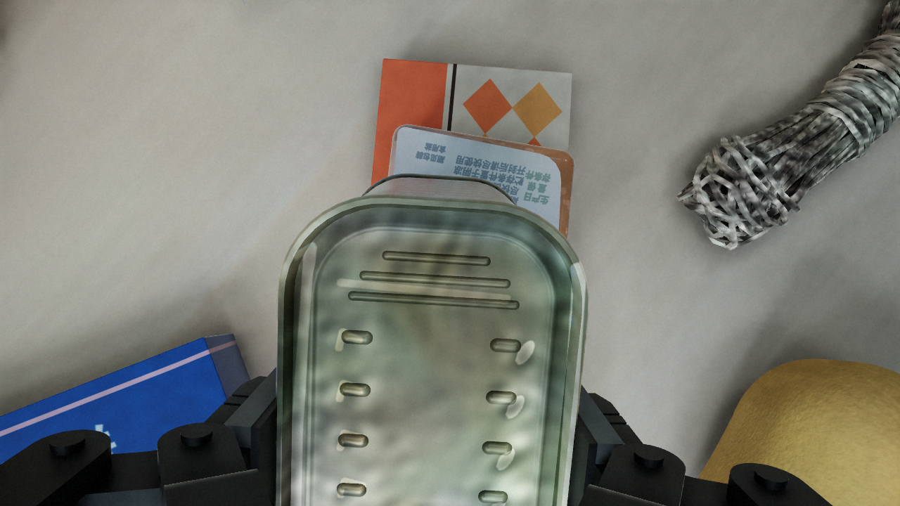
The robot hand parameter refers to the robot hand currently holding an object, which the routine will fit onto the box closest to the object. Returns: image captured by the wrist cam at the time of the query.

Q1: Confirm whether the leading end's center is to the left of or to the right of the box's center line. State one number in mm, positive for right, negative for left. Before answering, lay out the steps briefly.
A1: Leading end at [431, 329], box at [458, 321]
Gap along the axis ≈ 85.0 mm
Pushed straight on, it lands at [432, 322]
Its miss has a component of 25.8 px left
Scale that way ≈ 2.27 px/mm
Offset = 25.8 / 2.27 = 11.4 mm
Answer: -11.4

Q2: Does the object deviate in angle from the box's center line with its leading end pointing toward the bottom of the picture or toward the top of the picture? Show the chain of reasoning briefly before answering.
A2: Leading end at [431, 329]
50 mm back along its center line: [428, 395]
If it were straight, that would be at [430, 338]
The difference has a component of 58.4 px toward the bottom of the picture
At about 4.28 px/mm, that's 58.4 / 4.28 = 13.6 mm
Its back end leans asin(13.6 / 50) = 16° that way, so its leading end points toward the top of the picture
Answer: up

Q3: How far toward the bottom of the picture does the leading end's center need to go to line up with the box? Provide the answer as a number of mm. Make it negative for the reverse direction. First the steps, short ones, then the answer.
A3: Leading end at [431, 329], box at [458, 321]
Gap along the axis ≈ 85.0 mm
Pushed straight on, it lands at [432, 322]
Its miss has a component of 0.5 px toward the bottom of the picture
Scale that way ≈ 2.28 px/mm
Offset = 0.5 / 2.28 = 0.2 mm
Answer: -0.2

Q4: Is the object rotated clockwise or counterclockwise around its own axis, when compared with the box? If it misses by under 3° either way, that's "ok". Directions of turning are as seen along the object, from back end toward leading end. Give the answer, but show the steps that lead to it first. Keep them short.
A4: Across its leading end, its midline runs from [347, 325] to [515, 334]
Matched to the box, that would run from [347, 323] to [515, 335]
So it's rolled about 1° counterclockwise
Answer: ok
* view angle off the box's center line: 3°
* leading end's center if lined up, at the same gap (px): [468, 329]
